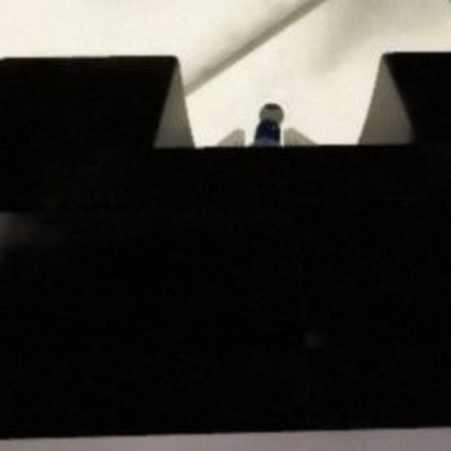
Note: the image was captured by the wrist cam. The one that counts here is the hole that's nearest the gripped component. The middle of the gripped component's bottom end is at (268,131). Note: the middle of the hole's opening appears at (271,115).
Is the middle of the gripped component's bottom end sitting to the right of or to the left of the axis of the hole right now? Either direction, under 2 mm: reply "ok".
ok
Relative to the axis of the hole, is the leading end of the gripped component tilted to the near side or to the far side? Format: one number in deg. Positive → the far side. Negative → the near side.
5.3
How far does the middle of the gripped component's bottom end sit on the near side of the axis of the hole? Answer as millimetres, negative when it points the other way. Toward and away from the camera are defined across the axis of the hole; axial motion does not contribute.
4.0
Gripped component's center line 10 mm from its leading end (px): (266,144)
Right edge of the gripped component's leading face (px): (280,132)
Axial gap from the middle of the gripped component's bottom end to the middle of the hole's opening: 19.7 mm
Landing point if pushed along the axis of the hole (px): (270,104)
